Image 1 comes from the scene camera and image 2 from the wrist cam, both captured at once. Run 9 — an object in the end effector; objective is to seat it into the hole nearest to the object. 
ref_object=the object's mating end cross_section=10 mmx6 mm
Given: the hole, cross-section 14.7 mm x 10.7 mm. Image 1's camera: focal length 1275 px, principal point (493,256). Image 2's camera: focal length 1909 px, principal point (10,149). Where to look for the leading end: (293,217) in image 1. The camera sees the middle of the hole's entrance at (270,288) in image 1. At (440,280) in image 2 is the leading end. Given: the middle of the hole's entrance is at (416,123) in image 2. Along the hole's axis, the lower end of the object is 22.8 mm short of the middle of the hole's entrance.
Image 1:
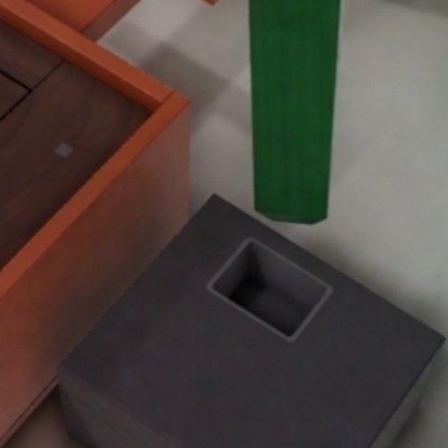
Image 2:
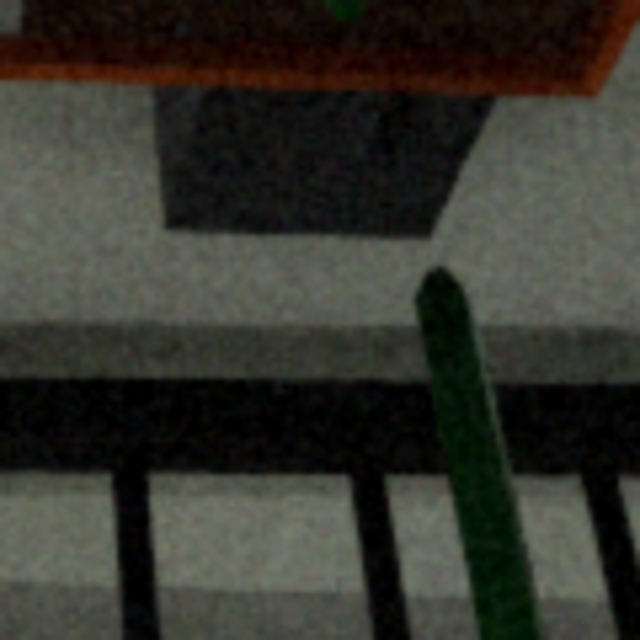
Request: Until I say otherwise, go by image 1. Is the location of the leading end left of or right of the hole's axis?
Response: right
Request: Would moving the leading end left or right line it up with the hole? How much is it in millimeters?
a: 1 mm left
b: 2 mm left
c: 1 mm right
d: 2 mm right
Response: b
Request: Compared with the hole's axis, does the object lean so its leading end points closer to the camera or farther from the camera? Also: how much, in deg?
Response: closer, 1°
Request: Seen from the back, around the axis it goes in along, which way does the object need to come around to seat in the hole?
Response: Clockwise
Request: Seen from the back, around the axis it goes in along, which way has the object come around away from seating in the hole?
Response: Counterclockwise
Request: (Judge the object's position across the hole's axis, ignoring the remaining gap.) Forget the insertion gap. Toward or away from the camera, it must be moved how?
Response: Away from the camera
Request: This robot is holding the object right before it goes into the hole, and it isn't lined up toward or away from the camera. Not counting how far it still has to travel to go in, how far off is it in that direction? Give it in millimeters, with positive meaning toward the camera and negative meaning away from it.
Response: +1 mm
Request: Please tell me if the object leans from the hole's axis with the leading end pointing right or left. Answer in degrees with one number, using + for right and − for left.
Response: 4
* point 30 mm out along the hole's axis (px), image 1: (285,181)
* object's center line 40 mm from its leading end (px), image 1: (297,22)
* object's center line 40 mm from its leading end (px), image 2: (500,571)
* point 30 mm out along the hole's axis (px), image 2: (454,321)
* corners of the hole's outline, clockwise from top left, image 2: (390,86), (472,89), (440,158), (362,155)
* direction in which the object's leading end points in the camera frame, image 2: [-0.02, -0.75, 0.66]
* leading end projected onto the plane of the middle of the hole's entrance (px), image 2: (411,133)
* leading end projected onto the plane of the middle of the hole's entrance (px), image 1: (281,295)
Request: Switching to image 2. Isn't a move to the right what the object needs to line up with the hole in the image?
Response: Yes
